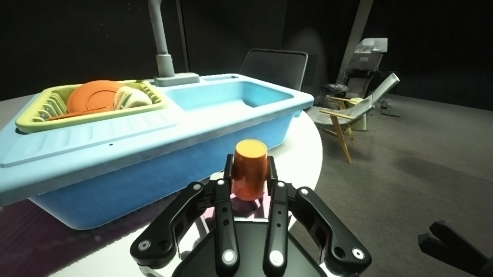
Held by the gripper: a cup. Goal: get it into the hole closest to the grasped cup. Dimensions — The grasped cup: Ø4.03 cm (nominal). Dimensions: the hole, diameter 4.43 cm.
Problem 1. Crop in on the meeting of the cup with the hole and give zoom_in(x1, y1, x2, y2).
zoom_in(200, 130, 300, 230)
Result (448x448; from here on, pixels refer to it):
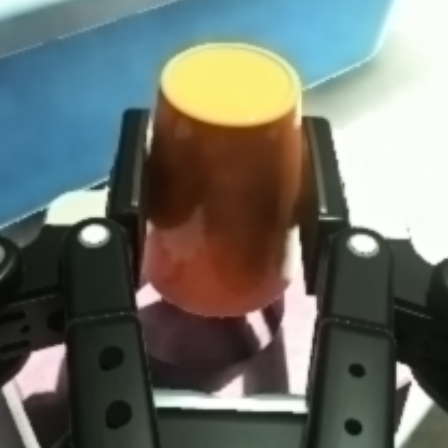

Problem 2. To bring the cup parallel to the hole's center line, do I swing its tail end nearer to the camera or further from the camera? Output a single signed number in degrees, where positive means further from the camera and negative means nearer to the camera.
1

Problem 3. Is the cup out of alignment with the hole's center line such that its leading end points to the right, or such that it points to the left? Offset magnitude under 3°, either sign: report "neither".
neither

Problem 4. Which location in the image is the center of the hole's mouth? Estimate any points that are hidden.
[201, 294]

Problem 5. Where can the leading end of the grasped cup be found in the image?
[218, 250]

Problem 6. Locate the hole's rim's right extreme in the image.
[284, 299]

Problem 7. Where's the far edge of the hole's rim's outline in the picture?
[205, 233]

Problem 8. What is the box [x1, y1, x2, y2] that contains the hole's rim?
[117, 233, 284, 369]

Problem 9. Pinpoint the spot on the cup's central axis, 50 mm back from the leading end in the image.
[229, 91]

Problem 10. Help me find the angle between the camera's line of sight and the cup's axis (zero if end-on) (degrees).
42°

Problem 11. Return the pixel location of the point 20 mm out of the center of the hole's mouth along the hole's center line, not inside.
[203, 240]

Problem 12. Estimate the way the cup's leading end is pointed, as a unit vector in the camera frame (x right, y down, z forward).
[-0.04, 0.85, 0.53]

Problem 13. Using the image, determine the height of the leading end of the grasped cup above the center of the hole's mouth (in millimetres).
16.8 mm

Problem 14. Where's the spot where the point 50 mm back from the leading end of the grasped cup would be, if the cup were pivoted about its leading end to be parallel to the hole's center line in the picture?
[227, 87]

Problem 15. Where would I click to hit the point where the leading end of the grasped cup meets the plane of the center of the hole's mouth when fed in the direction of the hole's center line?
[215, 295]
